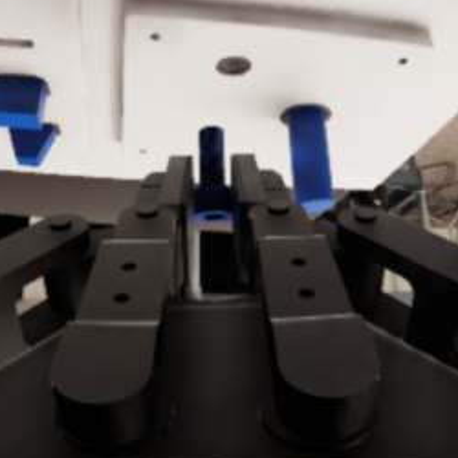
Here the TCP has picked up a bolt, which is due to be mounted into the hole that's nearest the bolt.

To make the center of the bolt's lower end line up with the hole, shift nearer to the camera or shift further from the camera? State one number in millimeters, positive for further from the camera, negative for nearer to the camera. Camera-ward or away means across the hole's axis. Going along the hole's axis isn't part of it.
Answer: 7.7
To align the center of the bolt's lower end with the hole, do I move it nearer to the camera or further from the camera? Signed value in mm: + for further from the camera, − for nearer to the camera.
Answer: 7.7
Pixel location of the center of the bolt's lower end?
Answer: (211, 130)
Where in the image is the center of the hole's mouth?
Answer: (233, 66)
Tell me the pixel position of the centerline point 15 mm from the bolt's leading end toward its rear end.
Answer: (212, 175)
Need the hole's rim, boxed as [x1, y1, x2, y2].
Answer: [221, 59, 246, 73]
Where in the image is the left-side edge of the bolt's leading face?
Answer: (198, 131)
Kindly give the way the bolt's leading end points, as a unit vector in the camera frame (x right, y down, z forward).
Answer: [-0.01, -0.90, 0.44]
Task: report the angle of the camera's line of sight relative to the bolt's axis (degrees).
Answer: 65
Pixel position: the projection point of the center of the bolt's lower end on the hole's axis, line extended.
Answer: (236, 140)
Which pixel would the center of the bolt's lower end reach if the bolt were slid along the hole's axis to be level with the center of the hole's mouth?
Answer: (210, 54)
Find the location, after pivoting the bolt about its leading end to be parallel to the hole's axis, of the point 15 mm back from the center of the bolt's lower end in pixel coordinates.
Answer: (211, 174)
